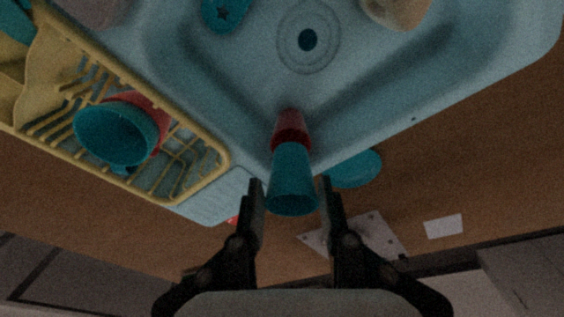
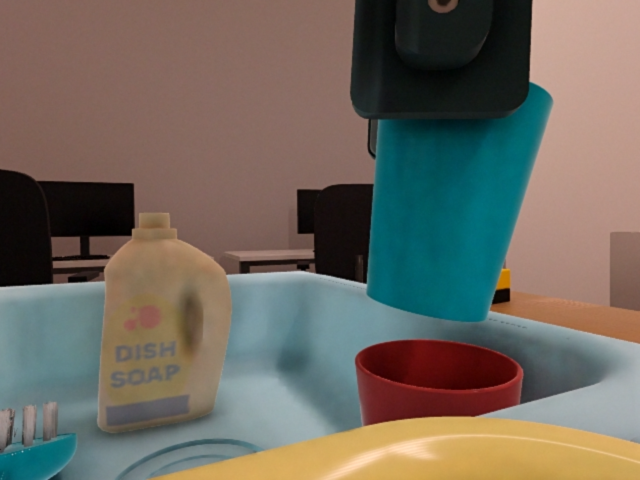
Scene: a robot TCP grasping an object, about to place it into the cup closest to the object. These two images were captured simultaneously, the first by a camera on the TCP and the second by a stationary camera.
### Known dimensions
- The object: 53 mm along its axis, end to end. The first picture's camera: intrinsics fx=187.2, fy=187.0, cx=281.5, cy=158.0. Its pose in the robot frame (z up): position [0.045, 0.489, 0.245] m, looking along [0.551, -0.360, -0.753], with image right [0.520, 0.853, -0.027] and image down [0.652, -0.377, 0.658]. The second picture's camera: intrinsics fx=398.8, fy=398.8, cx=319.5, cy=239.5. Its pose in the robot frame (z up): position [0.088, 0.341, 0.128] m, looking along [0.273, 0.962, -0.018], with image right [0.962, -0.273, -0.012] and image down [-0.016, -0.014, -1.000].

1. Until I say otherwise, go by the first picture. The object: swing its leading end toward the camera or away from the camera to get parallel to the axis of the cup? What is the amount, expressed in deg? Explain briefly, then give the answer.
If it were straight, the object would be seen about 39° from end-on
It's seen about 50° from end-on
Its rear end leans 50 - 39 = 11° away from the camera, so its leading end points toward the camera
=> away, 11°
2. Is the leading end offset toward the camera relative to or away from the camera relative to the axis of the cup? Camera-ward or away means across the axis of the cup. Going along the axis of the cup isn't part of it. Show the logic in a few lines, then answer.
The first picture: leading end at (290, 153), cup at (290, 145)
The second picture: leading end at (424, 304), cup at (434, 360)
Let g be the gap along the axis, d the offset away from the first picture's camera, and s the offset to the right in the first picture
s ≈ 0.1 mm
In the first picture it looks 6.9 mm out along the axis: 0.6 g + 0.8 d = 6.9
In the second picture it looks 13.9 mm out along the axis: 0.95 g + 0.01 d + 0.3 s = 13.9
Solving: g = 14.6 mm, d = -2.3 mm
=> toward
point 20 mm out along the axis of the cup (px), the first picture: (290, 158)
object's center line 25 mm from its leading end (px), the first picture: (291, 175)
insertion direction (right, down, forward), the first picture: [0.03, -0.66, 0.75]
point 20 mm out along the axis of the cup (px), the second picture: (433, 284)
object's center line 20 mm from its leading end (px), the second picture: (437, 229)
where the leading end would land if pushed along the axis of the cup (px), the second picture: (424, 359)
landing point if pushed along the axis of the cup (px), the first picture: (290, 143)
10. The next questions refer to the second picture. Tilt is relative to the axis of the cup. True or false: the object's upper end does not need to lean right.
true
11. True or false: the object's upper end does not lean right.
false
